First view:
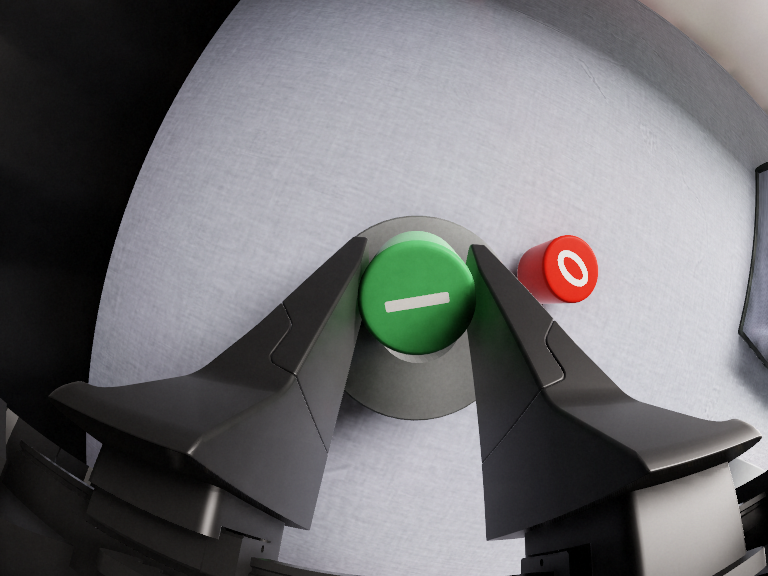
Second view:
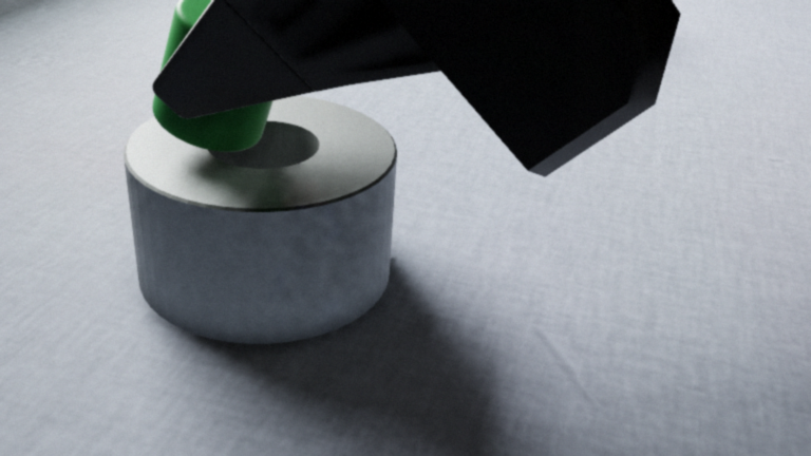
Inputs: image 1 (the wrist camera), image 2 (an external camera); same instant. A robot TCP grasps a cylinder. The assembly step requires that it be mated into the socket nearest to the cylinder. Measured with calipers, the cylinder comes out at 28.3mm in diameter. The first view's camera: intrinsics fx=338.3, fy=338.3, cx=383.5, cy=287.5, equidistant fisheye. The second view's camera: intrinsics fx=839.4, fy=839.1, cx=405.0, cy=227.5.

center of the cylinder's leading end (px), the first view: [416, 275]
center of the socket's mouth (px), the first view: [419, 319]
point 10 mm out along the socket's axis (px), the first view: [422, 320]
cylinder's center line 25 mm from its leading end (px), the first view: [416, 297]
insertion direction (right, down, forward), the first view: [0.00, 0.05, 1.00]
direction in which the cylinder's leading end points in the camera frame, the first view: [0.08, -0.25, 0.97]
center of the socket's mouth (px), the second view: [263, 143]
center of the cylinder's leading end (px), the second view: [207, 121]
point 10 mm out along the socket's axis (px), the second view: [262, 108]
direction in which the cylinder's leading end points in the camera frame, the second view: [-0.36, 0.76, 0.53]
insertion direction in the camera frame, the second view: [-0.06, 0.86, 0.51]
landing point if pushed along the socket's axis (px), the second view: [208, 144]
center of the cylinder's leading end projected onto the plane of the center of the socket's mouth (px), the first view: [414, 277]
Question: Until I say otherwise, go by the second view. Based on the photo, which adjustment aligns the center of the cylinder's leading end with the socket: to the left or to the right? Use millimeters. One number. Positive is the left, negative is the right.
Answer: -14.2
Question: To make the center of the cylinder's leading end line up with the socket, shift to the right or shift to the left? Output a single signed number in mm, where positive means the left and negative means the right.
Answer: -14.2
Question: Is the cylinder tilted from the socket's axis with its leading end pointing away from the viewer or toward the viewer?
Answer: away
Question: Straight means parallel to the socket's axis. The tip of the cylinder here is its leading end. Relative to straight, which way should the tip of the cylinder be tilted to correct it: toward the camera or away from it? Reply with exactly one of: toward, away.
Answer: toward
